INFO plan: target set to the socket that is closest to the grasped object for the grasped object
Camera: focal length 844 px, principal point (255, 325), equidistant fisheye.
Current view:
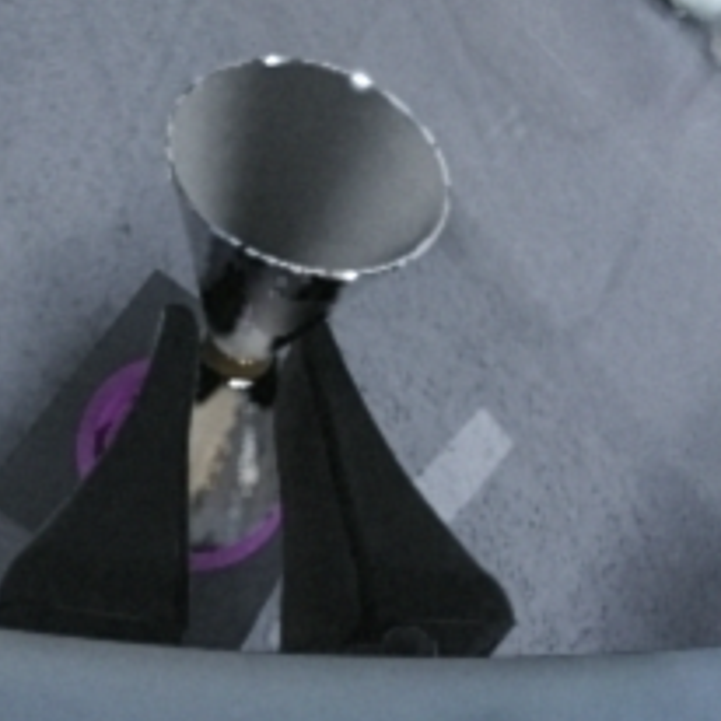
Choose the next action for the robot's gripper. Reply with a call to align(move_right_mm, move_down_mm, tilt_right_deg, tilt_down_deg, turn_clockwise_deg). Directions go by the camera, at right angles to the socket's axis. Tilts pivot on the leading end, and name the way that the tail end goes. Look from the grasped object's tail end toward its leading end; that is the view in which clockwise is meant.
align(2.2, -5.4, 11, 3, 0)

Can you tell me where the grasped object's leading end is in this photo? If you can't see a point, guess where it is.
(195, 462)

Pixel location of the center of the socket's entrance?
(188, 458)

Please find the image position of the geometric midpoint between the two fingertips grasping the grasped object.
(236, 340)

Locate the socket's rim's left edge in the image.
(94, 444)

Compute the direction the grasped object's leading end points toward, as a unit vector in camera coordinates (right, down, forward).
[-0.20, 0.52, 0.83]

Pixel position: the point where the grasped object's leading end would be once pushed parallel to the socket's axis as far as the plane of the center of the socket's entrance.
(179, 476)
